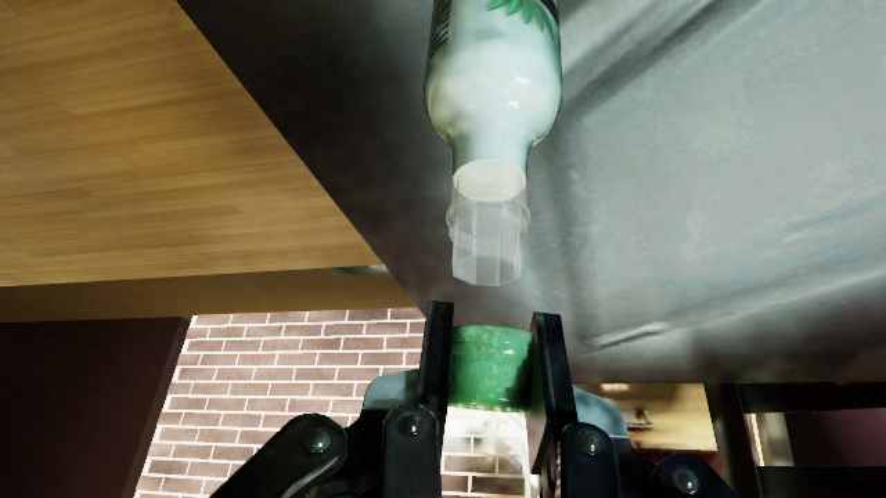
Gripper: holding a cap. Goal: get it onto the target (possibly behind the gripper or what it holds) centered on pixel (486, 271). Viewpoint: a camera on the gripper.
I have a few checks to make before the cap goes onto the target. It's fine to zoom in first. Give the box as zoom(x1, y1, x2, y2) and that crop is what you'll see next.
zoom(370, 220, 600, 450)
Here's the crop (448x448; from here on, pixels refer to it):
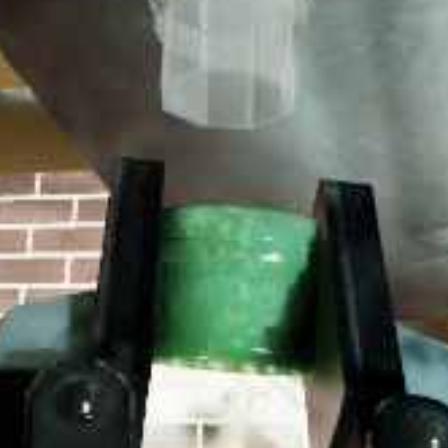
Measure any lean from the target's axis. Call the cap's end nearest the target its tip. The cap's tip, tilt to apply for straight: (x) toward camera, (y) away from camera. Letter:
y
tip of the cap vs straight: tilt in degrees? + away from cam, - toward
-10°
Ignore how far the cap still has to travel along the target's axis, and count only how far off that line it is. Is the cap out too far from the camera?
Yes
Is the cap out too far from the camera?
Yes
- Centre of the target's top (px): (226, 99)
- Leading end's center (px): (234, 223)
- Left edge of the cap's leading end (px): (145, 216)
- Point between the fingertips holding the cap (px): (233, 214)
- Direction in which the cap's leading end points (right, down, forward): [0.08, -0.94, 0.32]
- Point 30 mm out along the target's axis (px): (220, 298)
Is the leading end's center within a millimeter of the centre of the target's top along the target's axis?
No
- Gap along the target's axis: 18 mm
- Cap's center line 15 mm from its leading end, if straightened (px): (231, 328)
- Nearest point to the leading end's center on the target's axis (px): (222, 216)
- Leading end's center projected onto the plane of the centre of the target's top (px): (238, 106)
